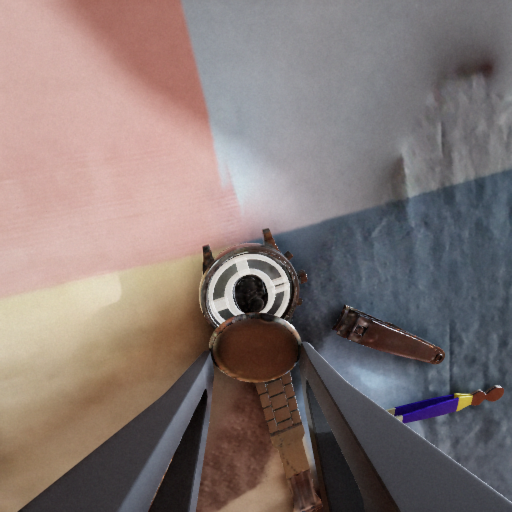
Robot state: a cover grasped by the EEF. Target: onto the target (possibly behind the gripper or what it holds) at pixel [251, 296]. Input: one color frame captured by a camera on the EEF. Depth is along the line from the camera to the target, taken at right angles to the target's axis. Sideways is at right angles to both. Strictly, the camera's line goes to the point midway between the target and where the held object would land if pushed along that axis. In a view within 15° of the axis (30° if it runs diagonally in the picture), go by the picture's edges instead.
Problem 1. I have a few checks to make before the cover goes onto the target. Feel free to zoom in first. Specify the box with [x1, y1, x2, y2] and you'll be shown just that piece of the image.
[60, 170, 370, 480]
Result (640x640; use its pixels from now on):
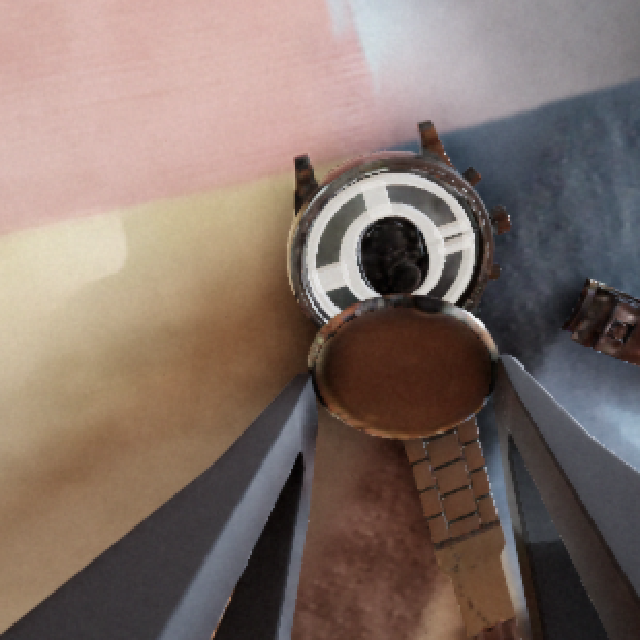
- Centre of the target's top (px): (394, 260)
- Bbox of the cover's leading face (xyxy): [309, 292, 498, 432]
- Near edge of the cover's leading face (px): (367, 297)
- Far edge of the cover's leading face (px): (435, 428)
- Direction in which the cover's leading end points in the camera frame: [0.00, -0.43, 0.90]
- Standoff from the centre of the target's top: 6.4 mm
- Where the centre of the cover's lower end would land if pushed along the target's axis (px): (397, 351)
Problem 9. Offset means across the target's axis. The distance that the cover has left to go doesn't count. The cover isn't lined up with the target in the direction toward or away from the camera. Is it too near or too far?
Too far
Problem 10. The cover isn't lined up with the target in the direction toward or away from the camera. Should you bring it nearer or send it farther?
Nearer
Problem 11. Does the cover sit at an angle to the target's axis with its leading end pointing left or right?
Right
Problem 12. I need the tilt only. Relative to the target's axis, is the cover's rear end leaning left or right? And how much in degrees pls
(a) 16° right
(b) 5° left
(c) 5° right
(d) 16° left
d
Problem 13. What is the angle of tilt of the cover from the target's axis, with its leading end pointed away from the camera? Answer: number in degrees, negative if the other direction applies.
-7
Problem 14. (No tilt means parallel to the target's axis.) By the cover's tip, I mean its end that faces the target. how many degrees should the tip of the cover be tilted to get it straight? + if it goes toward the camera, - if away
-7°
